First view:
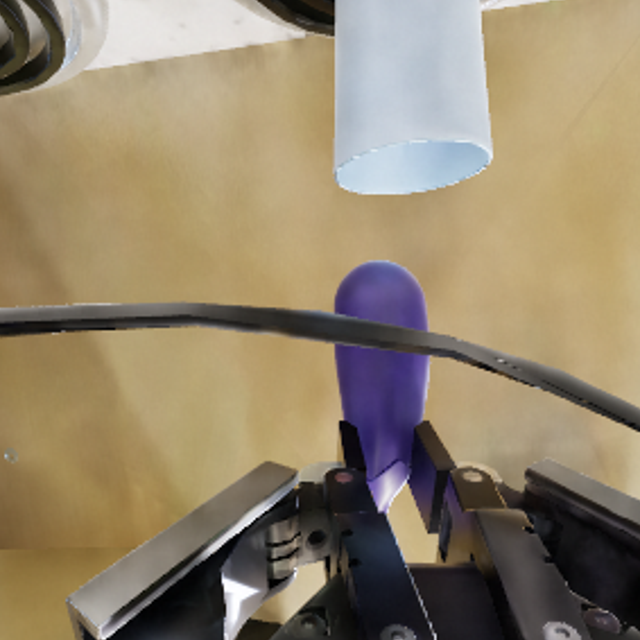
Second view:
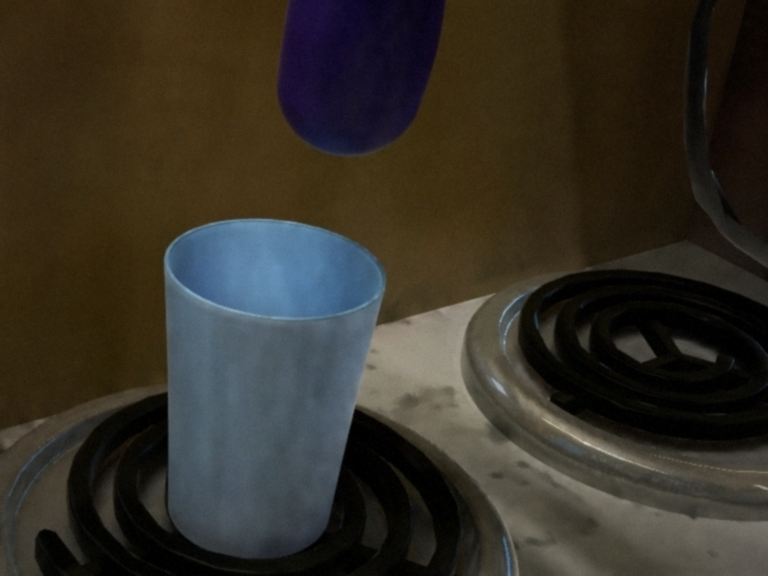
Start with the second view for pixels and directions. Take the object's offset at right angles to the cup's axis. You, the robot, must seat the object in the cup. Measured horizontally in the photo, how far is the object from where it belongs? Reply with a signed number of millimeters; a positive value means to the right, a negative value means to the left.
+10 mm
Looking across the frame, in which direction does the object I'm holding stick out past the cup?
To the right.
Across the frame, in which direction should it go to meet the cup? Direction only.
left
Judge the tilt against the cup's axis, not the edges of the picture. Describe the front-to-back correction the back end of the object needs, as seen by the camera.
Leaning away from the camera
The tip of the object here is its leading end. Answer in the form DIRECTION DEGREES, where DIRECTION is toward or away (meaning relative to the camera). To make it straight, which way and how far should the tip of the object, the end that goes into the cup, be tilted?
toward 3
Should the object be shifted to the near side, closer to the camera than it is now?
Yes
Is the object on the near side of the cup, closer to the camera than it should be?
No
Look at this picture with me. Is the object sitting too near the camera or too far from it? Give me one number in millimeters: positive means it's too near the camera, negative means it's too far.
-7 mm
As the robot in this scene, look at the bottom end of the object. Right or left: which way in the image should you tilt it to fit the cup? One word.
right
